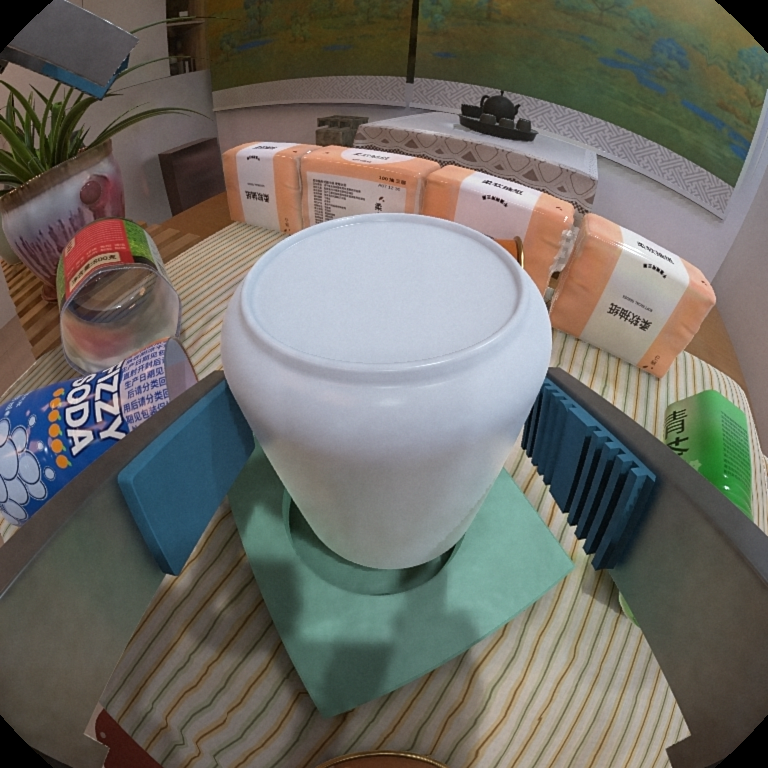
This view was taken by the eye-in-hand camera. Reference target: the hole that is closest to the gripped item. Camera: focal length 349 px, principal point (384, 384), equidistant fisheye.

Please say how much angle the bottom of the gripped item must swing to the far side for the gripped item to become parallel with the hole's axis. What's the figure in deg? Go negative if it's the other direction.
0.2
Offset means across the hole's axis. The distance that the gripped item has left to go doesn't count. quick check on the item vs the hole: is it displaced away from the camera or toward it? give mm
away from the camera, 9.1 mm
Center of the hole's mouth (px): (376, 502)
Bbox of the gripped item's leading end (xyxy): [300, 407, 480, 569]
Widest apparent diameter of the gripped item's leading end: 180 px
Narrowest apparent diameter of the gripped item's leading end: 161 px
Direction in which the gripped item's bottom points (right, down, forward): [0.03, 0.65, 0.76]
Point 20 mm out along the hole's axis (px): (378, 482)
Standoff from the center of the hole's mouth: 3.7 mm
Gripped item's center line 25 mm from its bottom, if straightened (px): (395, 451)
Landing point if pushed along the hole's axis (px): (389, 483)
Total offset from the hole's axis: 10.1 mm
